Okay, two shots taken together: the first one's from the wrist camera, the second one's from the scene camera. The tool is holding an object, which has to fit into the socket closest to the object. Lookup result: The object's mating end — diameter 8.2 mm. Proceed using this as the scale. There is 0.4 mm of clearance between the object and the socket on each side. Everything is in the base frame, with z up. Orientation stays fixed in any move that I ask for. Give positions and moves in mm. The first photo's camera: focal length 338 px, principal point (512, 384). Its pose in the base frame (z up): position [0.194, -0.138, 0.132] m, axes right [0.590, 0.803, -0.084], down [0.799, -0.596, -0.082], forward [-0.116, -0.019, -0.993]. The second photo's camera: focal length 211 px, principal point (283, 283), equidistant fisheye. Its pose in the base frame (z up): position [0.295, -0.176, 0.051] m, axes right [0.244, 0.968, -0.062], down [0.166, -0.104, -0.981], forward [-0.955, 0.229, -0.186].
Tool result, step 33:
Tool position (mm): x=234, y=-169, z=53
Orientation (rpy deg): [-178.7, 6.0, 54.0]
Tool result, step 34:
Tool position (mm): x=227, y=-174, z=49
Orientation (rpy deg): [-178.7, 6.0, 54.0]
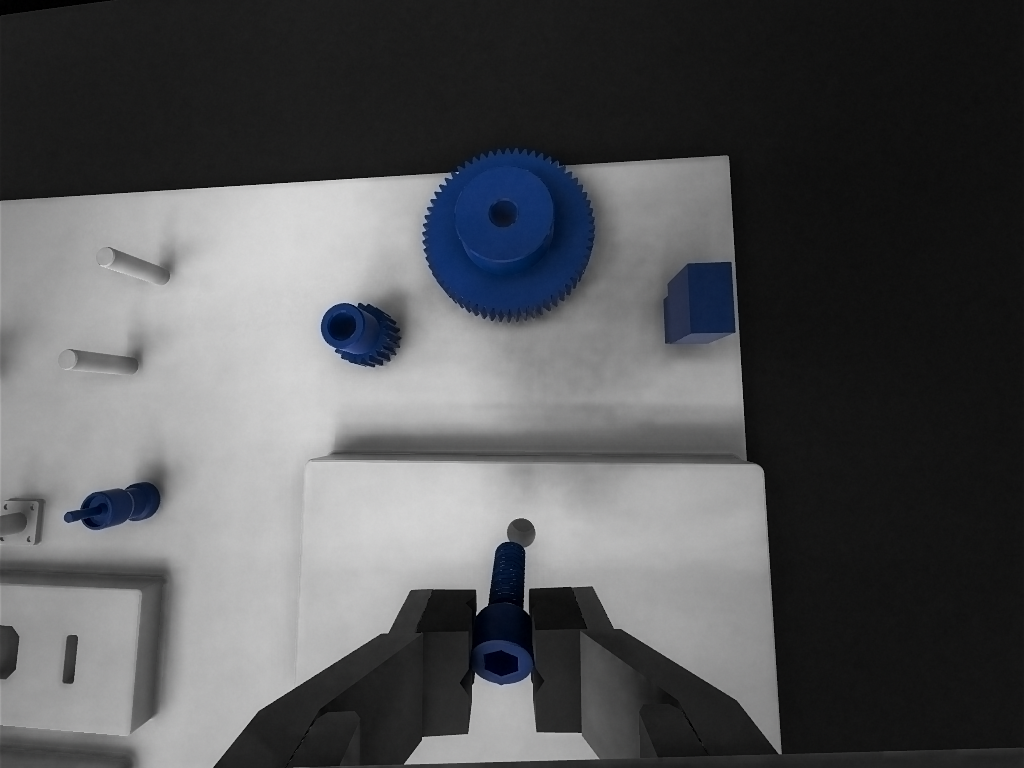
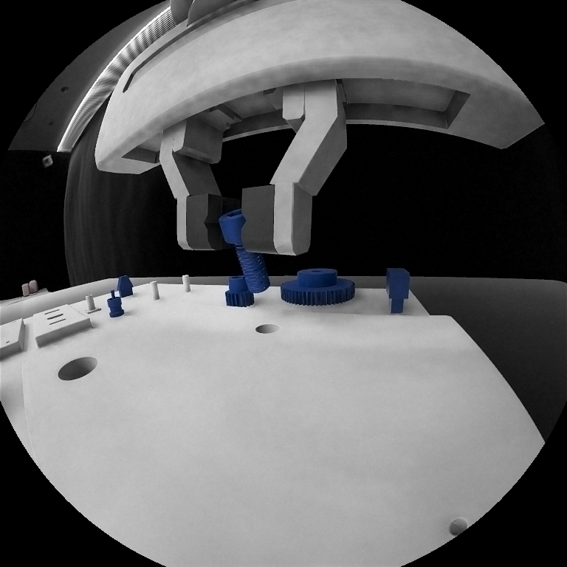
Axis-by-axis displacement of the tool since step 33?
x=-7, y=-5, z=-4
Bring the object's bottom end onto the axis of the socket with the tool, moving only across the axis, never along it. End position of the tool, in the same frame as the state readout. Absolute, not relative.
x=229, y=-173, z=49
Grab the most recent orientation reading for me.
[-178.7, 6.0, 54.0]
